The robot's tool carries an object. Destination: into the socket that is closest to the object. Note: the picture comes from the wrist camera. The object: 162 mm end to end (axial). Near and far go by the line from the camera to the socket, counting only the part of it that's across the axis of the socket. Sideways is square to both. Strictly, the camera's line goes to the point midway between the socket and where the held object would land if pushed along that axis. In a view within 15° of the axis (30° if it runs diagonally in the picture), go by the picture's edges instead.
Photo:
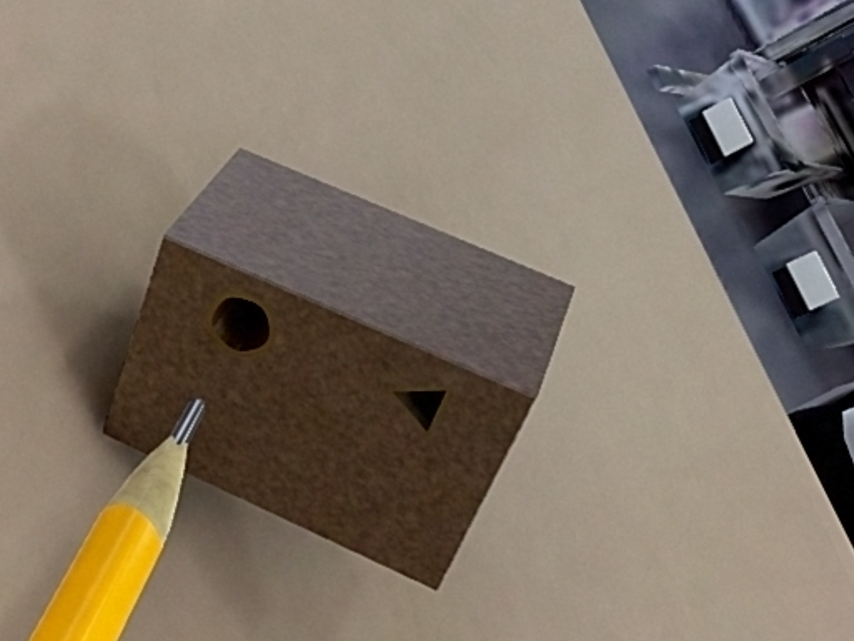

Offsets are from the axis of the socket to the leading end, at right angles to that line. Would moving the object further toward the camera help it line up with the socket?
Yes

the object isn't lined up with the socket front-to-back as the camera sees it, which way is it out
back, away from the camera

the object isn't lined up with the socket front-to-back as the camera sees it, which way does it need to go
forward, toward the camera

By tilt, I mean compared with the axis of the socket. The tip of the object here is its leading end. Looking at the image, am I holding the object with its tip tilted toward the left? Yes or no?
Yes

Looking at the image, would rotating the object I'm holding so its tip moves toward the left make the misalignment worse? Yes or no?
Yes

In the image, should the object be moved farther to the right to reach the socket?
No

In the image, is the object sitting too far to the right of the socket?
Yes

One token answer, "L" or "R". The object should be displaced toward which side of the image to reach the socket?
L
